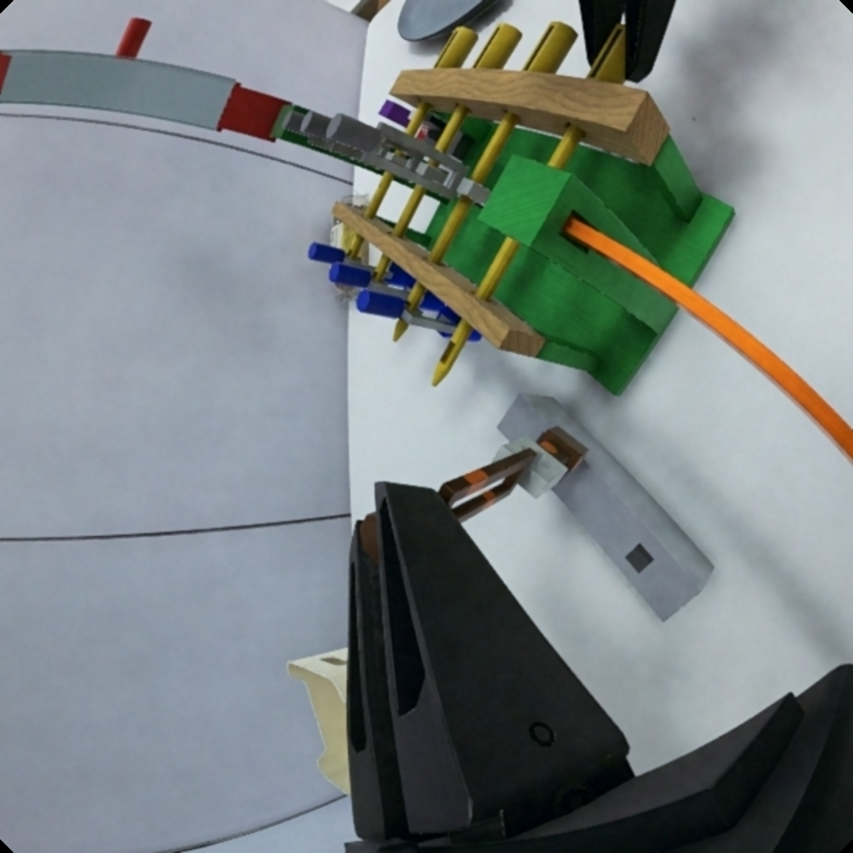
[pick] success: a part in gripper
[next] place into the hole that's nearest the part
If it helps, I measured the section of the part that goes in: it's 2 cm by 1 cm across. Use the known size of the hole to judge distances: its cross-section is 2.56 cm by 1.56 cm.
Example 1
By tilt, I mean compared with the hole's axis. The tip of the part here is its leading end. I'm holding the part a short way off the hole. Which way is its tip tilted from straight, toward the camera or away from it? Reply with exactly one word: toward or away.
away
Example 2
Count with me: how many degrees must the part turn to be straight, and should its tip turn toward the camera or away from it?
10 degrees, toward the camera.
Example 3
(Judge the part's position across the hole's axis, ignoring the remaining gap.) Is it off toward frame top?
Yes
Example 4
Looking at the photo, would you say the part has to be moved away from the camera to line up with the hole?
Yes
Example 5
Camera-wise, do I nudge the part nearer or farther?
farther
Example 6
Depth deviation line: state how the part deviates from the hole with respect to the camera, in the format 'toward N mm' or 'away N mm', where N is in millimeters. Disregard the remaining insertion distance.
toward 16.8 mm
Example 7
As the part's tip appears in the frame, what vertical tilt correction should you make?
Tip tilted down
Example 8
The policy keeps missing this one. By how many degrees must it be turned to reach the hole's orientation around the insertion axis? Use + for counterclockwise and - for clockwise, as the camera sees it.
-4°
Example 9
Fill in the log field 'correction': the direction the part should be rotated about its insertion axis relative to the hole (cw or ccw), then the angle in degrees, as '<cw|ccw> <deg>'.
cw 4
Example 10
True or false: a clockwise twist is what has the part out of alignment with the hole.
False
